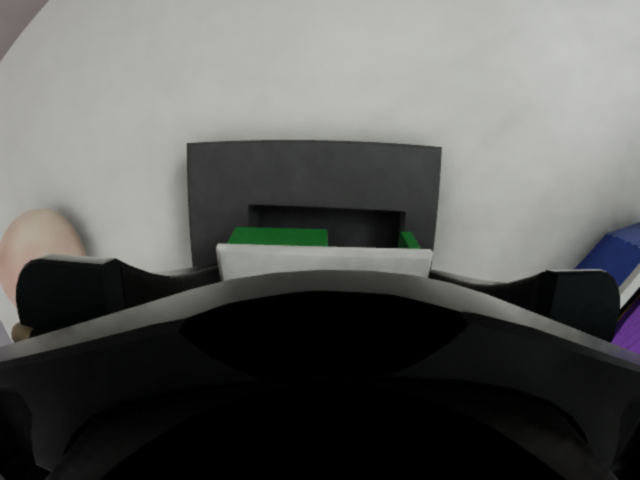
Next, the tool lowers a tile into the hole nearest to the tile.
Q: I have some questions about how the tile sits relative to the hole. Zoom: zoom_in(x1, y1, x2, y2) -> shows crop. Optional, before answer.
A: zoom_in(150, 110, 490, 450)
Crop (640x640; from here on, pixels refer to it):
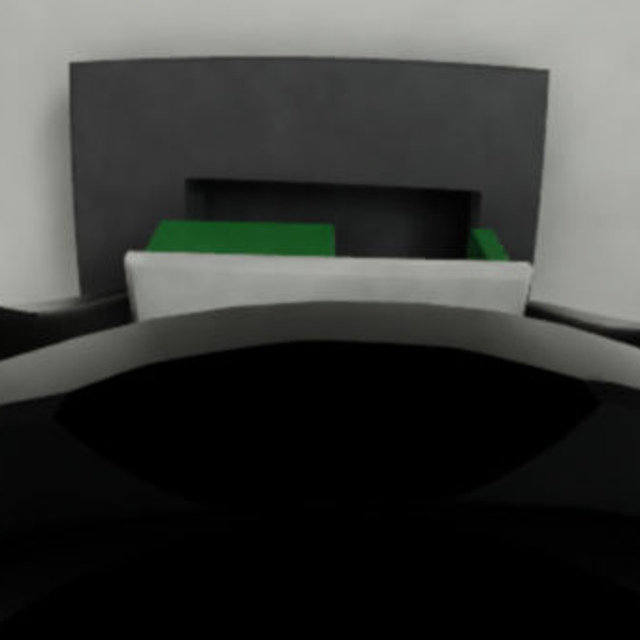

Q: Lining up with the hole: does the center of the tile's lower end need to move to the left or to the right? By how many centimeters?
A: 0.15 cm left

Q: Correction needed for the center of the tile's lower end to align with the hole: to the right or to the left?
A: left

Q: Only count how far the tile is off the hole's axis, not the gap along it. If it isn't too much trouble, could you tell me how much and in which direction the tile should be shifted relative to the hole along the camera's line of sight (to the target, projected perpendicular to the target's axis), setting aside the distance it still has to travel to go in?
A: 3.5 mm toward the camera

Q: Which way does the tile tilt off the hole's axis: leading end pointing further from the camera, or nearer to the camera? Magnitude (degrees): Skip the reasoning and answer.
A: 9° nearer

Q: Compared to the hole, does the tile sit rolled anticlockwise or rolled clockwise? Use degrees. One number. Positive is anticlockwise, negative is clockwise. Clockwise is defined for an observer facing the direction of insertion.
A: -1

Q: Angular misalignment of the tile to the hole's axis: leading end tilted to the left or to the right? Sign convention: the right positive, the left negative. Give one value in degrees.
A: -9

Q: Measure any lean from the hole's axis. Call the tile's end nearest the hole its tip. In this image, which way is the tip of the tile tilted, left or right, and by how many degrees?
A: Left, 9 degrees
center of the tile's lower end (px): (323, 336)
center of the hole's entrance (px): (326, 298)
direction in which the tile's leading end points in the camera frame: [0.00, -0.43, 0.90]
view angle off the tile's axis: 34°
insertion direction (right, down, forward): [0.12, -0.25, 0.96]
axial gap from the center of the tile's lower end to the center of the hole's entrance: 1.07 cm
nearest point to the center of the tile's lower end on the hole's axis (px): (320, 317)
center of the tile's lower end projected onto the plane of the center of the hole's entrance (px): (329, 316)
